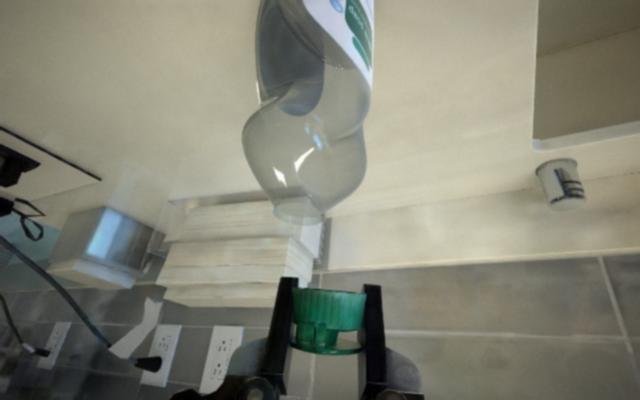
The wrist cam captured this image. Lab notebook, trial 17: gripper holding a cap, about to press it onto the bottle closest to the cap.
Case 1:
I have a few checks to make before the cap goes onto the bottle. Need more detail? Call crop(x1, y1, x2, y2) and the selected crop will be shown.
crop(210, 140, 430, 360)
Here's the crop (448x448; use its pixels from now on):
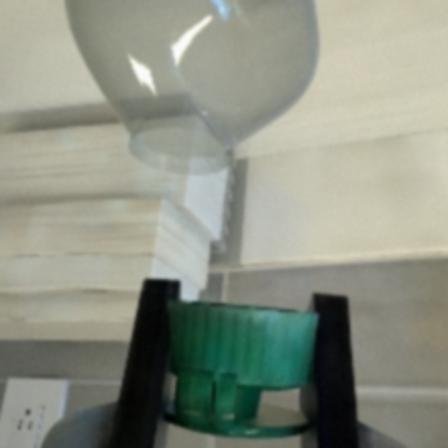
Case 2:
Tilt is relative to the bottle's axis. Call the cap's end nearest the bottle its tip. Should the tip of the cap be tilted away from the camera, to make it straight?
Yes
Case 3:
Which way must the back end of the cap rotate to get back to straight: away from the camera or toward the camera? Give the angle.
Toward the camera, 14°
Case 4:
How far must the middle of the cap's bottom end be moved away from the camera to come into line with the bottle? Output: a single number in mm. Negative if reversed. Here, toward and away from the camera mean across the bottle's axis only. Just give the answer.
1
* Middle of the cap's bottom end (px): (242, 306)
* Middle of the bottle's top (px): (183, 135)
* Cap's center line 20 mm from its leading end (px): (234, 416)
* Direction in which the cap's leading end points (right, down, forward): [0.09, -0.96, 0.25]
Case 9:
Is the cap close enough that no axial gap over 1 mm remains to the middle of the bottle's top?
No
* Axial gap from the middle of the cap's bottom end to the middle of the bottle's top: 36 mm
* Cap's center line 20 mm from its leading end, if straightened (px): (234, 418)
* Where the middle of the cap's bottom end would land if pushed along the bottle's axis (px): (254, 140)
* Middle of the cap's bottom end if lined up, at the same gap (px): (162, 299)
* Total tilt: 14 degrees
